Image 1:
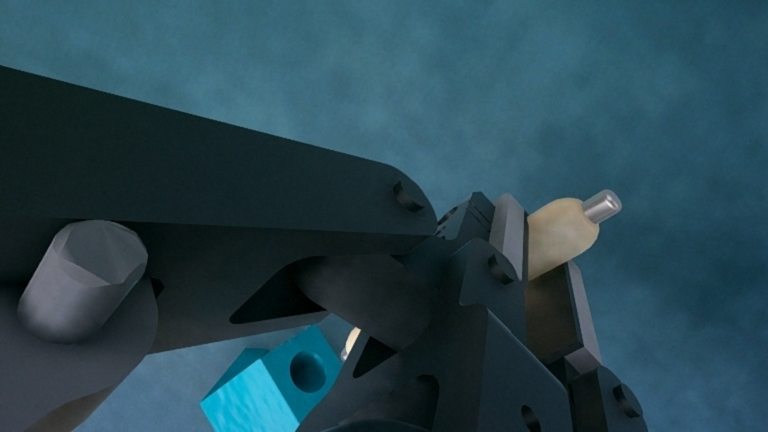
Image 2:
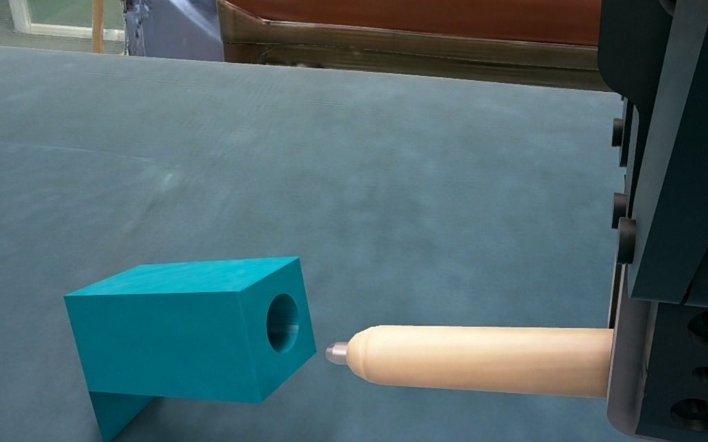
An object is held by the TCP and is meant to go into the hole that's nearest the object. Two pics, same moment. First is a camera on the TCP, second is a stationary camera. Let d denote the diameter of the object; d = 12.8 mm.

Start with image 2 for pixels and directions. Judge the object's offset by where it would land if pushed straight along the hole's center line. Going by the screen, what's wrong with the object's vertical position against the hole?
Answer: It's low
